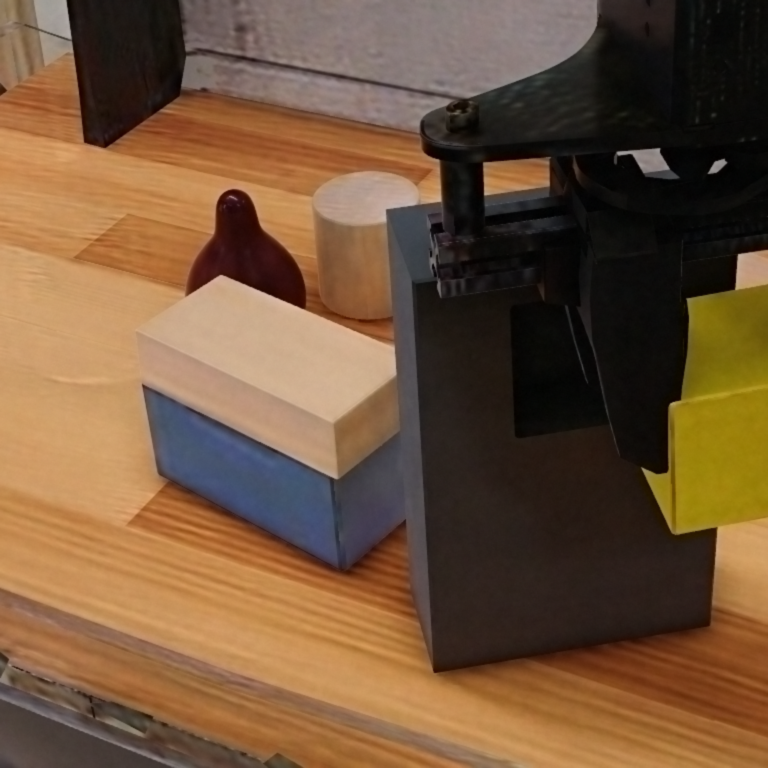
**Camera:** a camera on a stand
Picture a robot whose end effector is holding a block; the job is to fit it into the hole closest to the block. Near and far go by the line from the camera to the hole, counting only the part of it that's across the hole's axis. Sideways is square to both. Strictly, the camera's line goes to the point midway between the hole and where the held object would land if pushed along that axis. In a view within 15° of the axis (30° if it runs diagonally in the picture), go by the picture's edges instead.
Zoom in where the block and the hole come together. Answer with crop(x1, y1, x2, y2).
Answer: crop(308, 80, 768, 540)
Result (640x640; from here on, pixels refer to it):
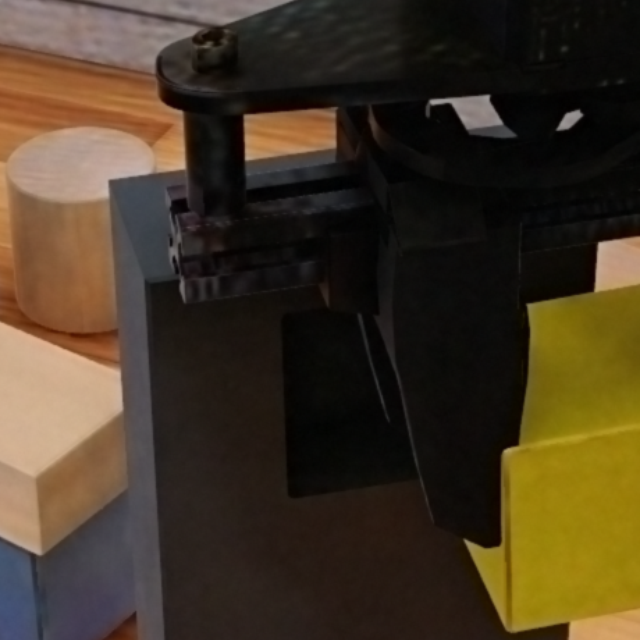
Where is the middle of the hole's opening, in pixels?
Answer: [387, 393]
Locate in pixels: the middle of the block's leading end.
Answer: [539, 391]
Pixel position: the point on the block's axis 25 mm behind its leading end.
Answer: [602, 506]
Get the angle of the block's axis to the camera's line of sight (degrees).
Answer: 40.3°
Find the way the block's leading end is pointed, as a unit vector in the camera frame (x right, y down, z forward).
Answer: [-0.17, -0.58, 0.80]
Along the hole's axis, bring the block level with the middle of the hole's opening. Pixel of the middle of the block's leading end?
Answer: [528, 374]
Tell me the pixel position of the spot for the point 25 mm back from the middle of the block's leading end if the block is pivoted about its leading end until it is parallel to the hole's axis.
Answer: [604, 504]
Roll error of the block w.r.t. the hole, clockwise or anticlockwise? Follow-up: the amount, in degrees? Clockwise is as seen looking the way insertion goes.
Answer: Anticlockwise, 2.5°
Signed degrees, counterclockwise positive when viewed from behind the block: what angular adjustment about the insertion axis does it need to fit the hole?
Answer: -2.5
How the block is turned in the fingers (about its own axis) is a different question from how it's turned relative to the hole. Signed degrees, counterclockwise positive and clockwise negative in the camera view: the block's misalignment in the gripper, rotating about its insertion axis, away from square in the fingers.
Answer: 2.0°
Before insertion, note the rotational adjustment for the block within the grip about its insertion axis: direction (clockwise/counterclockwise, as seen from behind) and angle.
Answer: Clockwise, 2.0°
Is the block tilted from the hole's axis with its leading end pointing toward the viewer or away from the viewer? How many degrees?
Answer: Toward, 0.4°
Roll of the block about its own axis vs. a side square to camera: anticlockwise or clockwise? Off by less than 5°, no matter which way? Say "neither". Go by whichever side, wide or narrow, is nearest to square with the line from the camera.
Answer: Clockwise
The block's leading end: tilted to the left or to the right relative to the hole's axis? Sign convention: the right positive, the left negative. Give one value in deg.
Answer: 0.7
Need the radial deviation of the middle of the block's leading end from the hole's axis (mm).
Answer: 19.5 mm
